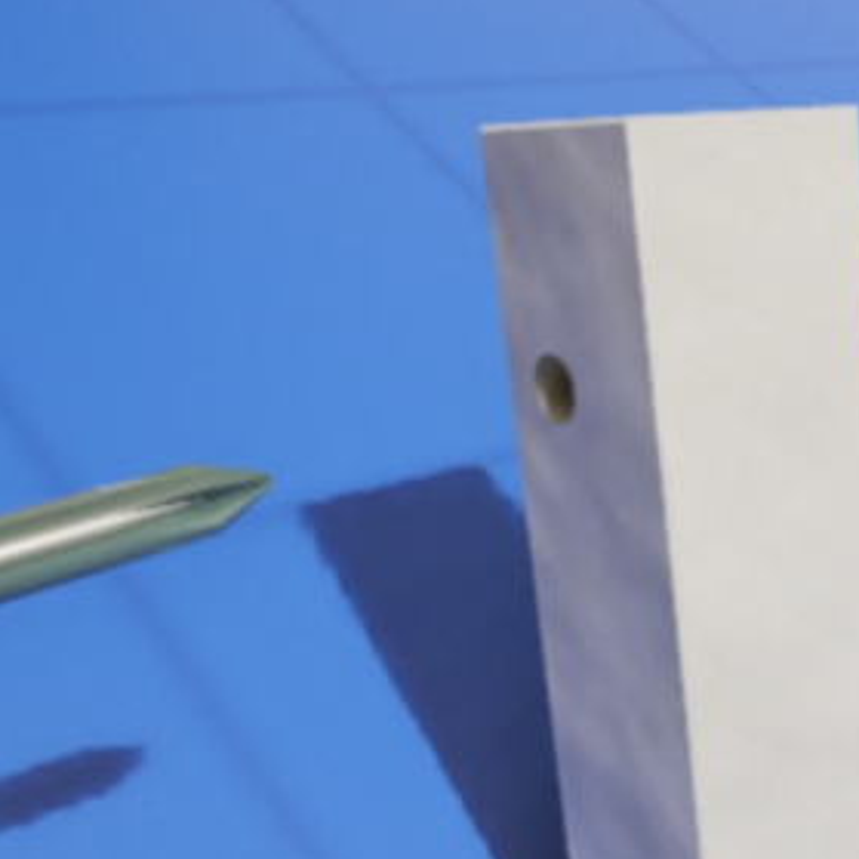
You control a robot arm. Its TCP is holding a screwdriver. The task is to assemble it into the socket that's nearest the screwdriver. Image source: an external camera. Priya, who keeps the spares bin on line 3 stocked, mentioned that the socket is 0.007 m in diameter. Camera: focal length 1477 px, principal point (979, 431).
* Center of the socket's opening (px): (554, 389)
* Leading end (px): (268, 479)
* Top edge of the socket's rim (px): (546, 353)
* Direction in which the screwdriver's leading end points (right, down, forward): [0.70, -0.28, 0.65]
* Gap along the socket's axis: 28.0 mm
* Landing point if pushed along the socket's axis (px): (569, 415)

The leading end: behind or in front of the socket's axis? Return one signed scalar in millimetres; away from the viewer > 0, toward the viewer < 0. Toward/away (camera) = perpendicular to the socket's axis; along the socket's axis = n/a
-1.8

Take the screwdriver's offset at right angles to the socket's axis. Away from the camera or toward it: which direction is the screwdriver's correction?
Away from the camera.

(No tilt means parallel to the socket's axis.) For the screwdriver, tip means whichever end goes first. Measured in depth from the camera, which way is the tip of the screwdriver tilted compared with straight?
Toward the camera

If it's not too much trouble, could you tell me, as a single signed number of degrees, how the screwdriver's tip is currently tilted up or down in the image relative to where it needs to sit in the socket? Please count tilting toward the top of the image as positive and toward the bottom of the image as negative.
+5.1°

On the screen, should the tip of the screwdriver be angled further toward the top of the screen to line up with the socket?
No
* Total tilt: 6.5°
